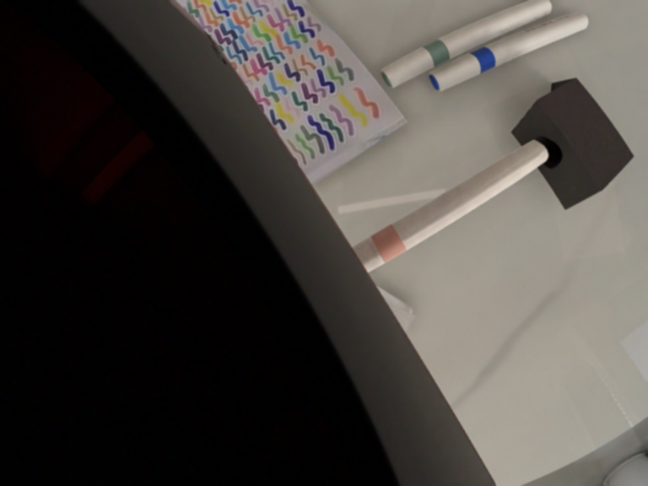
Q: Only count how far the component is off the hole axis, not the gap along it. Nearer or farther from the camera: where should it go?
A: farther
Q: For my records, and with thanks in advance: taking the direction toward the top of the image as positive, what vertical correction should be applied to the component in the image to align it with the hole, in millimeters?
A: -2.9 mm
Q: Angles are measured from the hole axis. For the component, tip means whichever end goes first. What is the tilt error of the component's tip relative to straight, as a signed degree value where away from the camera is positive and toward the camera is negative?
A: -11°
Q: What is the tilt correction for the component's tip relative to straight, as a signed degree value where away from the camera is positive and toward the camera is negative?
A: +11°
